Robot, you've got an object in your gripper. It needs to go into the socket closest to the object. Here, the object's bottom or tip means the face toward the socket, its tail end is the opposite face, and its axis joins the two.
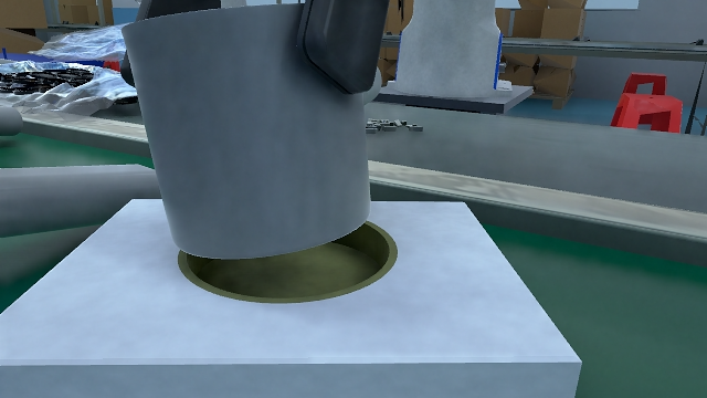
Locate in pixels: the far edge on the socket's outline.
(288, 210)
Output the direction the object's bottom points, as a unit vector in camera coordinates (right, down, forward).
[0.10, 0.96, 0.27]
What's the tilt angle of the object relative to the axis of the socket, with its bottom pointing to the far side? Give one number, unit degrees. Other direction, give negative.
-5
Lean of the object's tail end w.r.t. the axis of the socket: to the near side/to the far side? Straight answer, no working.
far side
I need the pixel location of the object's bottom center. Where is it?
(274, 221)
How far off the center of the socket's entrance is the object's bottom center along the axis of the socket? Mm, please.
8.1 mm
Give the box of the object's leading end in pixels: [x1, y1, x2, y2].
[173, 194, 371, 260]
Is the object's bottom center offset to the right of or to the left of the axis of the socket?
left
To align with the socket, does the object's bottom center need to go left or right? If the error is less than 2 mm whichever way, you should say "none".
right
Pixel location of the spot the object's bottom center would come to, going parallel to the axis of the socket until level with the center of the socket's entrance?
(275, 247)
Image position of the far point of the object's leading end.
(275, 197)
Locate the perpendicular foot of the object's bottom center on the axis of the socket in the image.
(290, 220)
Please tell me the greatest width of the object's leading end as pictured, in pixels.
200 px
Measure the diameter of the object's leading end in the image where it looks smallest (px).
59 px
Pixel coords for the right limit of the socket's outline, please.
(387, 242)
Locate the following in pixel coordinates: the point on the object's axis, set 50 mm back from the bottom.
(246, 36)
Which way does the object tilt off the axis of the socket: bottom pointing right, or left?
right
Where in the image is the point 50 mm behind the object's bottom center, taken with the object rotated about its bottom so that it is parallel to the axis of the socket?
(268, 35)
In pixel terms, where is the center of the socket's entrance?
(290, 246)
